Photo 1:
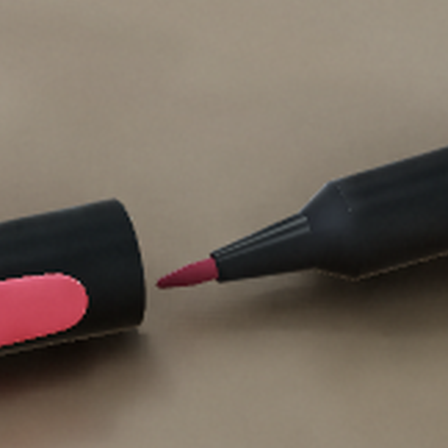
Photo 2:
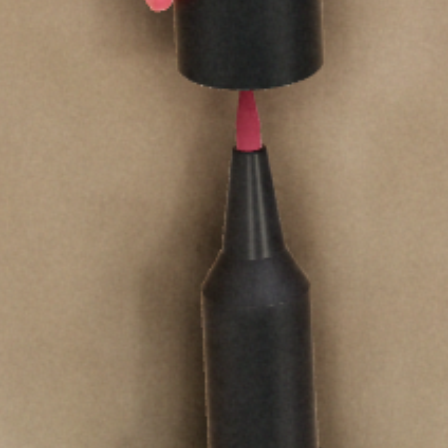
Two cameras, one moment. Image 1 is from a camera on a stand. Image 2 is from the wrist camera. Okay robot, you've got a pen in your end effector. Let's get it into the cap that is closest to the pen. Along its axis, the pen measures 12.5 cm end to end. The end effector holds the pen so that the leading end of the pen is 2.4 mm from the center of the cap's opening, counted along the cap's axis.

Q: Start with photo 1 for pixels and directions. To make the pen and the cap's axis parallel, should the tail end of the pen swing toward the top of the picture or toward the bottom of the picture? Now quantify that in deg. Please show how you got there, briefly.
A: Leading end at [156, 285]
20 mm back along its center line: [383, 218]
If it were straight, that would be at [383, 238]
The difference has a component of 19.6 px toward the top of the picture
At about 12.01 px/mm, that's 19.6 / 12.01 = 1.6 mm
Its tail end leans asin(1.6 / 20) = 5° that way, so its leading end points toward the bottom of the picture
Answer: 5 deg down
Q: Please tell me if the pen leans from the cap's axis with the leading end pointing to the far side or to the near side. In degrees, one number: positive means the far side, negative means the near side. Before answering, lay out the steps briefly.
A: Leading end at [156, 285]
20 mm back along its center line: [383, 218]
If it were straight, that would be at [383, 238]
The difference has a component of 5.1 px to the near side
At about 4.22 px/mm, that's 5.1 / 4.22 = 1.2 mm
Its tail end leans asin(1.2 / 20) = 3° that way, so its leading end points to the far side
Answer: 3
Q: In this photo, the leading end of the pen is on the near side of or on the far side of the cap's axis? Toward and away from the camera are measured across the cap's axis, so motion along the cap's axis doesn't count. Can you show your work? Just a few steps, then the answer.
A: Photo 1: leading end at [156, 285], cap at [126, 262]
Photo 2: leading end at [245, 82], cap at [250, 64]
Let g be the gap along the axis, d the offset away from photo 1's camera, and s the offset downward in photo 1
s ≈ 2.3 mm
In photo 1 it looks 2.0 mm out along the axis: 0.97 g - 0.24 d = 2.0
In photo 2 it looks -0.4 mm across the axis (right is positive): 0.79 d - 0.61 s = -0.4
Solving: g = 2.4 mm, d = 1.3 mm
Answer: far side
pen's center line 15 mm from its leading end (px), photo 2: [255, 270]
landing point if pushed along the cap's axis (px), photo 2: [244, 52]
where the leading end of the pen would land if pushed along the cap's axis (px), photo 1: [128, 290]
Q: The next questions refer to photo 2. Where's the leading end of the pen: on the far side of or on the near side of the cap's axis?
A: far side
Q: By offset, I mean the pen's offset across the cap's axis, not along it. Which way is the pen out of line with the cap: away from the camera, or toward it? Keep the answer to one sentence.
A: It is out of line away from the camera.
